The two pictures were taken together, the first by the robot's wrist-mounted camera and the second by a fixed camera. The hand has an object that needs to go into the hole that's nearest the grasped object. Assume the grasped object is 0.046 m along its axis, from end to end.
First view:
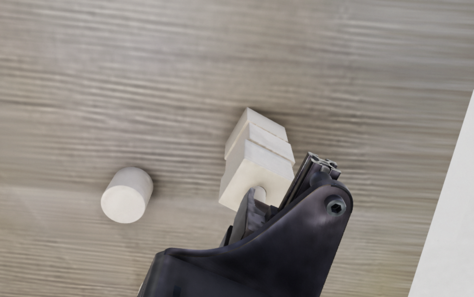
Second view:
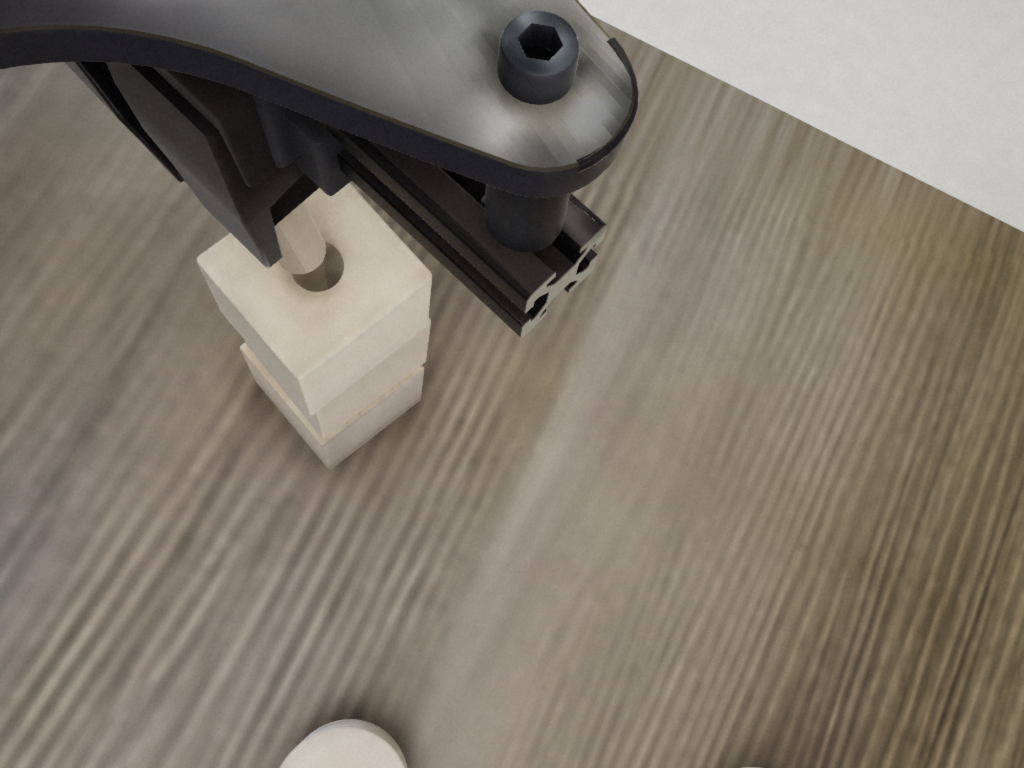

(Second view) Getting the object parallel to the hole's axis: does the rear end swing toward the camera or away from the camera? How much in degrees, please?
away, 1°
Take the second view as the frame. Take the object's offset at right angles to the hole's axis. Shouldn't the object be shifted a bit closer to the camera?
Yes
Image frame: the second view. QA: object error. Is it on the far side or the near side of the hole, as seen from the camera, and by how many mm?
Far side, 1.2 mm
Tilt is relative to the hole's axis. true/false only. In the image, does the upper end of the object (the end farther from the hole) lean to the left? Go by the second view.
true
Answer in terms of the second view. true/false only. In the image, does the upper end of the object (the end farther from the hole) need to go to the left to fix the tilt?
false
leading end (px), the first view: [257, 193]
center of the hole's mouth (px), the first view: [257, 194]
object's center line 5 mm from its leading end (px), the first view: [256, 197]
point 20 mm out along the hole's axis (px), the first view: [258, 214]
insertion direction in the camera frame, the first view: [0.01, -0.38, 0.93]
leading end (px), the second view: [301, 251]
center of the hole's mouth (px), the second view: [317, 265]
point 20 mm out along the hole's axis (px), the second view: [308, 215]
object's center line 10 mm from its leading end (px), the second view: [288, 228]
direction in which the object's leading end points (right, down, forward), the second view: [0.00, 0.24, 0.97]
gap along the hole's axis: 0.43 cm
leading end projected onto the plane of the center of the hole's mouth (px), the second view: [303, 261]
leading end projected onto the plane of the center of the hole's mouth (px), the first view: [257, 189]
